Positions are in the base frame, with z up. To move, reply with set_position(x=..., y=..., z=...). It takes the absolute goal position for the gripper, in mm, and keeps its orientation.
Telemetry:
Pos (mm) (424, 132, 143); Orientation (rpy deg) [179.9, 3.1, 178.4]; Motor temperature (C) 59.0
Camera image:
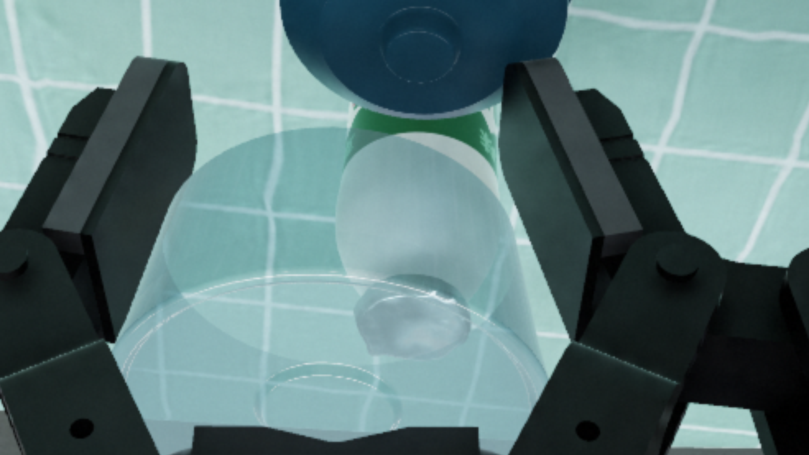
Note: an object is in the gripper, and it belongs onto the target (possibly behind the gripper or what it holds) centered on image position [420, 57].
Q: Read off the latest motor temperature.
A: 59.0 C
